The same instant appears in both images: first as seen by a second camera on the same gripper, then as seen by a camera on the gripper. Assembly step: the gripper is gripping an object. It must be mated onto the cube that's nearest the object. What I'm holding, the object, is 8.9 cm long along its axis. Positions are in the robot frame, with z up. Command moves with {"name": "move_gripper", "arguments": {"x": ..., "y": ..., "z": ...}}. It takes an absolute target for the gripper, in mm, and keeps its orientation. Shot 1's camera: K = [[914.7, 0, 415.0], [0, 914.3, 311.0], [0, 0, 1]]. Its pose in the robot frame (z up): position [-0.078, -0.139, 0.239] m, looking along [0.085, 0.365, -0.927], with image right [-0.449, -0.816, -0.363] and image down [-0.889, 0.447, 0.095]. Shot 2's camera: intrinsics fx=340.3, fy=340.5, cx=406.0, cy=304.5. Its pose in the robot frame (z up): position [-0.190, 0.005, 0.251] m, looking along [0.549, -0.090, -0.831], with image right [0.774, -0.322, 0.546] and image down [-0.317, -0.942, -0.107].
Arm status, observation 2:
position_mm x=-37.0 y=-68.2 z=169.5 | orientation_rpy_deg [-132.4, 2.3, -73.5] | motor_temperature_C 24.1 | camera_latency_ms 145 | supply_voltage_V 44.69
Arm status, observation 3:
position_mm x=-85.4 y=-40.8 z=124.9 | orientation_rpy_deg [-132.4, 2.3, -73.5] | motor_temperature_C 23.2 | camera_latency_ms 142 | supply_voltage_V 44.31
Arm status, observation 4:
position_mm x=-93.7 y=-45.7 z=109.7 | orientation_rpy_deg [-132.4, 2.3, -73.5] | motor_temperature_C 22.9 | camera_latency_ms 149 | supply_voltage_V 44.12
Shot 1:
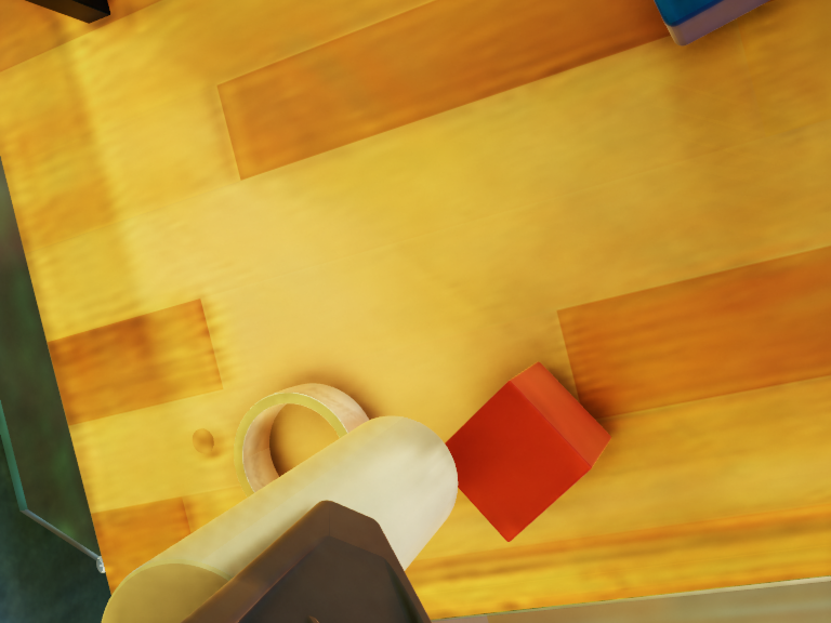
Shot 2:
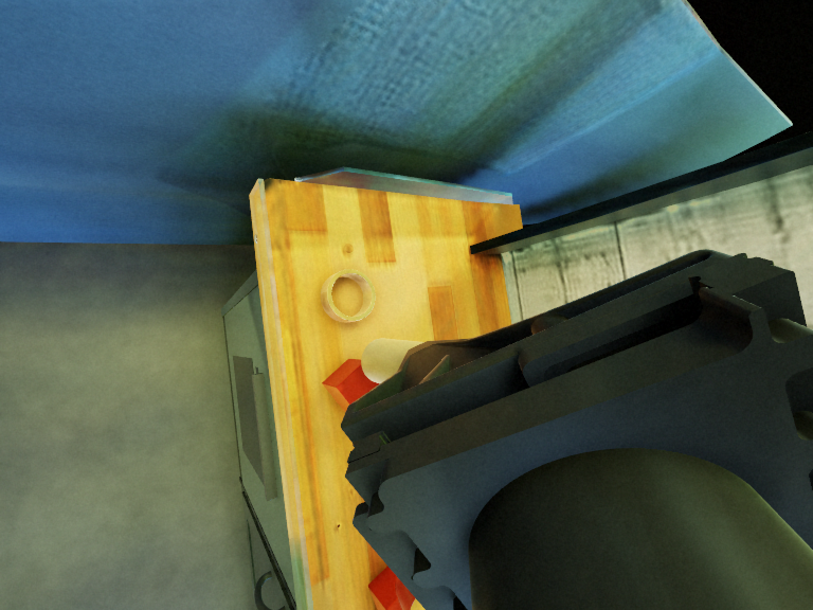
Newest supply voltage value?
44.12 V
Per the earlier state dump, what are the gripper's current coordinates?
x=-93.7 y=-45.7 z=109.7
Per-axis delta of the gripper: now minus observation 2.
x=-56.7 y=22.5 z=-59.8
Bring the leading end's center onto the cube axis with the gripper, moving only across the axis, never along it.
{"name": "move_gripper", "arguments": {"x": -103.3, "y": -63.4, "z": 109.7}}
